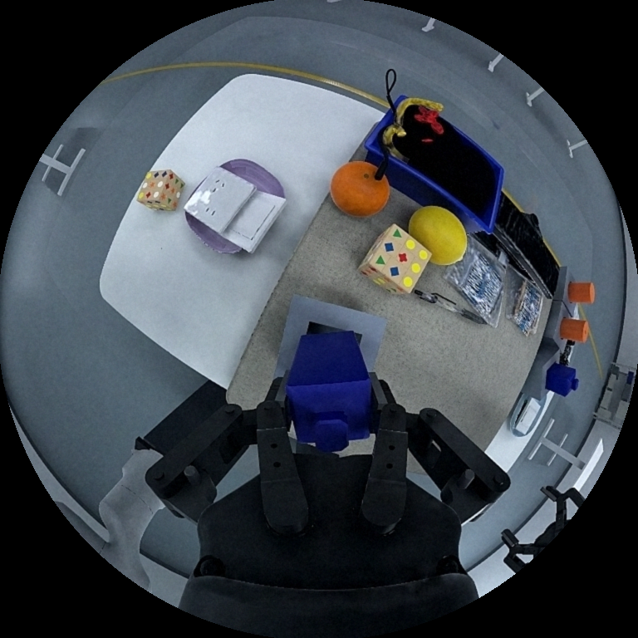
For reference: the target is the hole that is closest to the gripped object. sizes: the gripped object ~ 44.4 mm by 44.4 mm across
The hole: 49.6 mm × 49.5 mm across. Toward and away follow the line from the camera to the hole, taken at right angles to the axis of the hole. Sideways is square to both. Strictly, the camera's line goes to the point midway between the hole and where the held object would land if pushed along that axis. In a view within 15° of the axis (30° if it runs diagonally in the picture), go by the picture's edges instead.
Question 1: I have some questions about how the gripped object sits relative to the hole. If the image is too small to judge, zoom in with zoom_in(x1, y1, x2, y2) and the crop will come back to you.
zoom_in(240, 310, 420, 490)
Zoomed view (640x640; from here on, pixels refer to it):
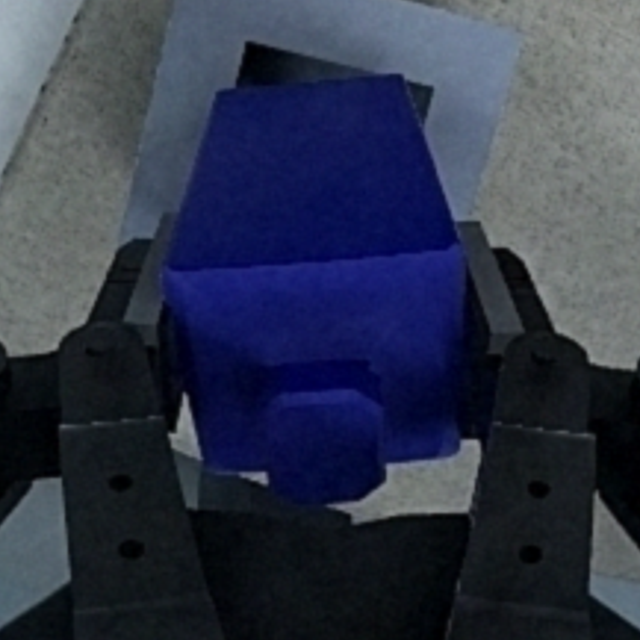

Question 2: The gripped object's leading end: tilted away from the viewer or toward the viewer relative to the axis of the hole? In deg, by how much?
8.2° toward

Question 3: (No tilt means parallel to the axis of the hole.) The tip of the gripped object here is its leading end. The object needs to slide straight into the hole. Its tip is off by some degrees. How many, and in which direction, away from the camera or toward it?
8.2 degrees, toward the camera.

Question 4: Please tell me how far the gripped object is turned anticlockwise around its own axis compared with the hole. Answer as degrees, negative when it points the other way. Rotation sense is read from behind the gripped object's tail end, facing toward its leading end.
20.6
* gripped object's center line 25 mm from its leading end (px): (319, 216)
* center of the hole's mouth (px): (317, 157)

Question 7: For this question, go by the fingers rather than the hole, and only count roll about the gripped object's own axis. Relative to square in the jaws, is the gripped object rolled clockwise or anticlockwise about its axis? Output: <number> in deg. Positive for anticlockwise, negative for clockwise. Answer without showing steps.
7.1

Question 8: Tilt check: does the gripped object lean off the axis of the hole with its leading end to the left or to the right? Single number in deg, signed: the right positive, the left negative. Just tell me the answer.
8.1
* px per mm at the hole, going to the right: 4.0
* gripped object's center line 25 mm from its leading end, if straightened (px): (329, 196)
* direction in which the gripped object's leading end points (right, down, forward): [0.03, -0.27, 0.96]
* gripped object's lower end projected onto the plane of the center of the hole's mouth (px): (314, 157)
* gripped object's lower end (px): (317, 166)
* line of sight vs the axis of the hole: 15.4°
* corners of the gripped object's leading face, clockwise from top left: (214, 88), (404, 71), (412, 235), (238, 250)
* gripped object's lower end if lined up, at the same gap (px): (320, 166)

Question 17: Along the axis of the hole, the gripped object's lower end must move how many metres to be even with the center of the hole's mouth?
Hard to tell at this size: roughly 0.0000 to 0.0190 m. A closer look would help.
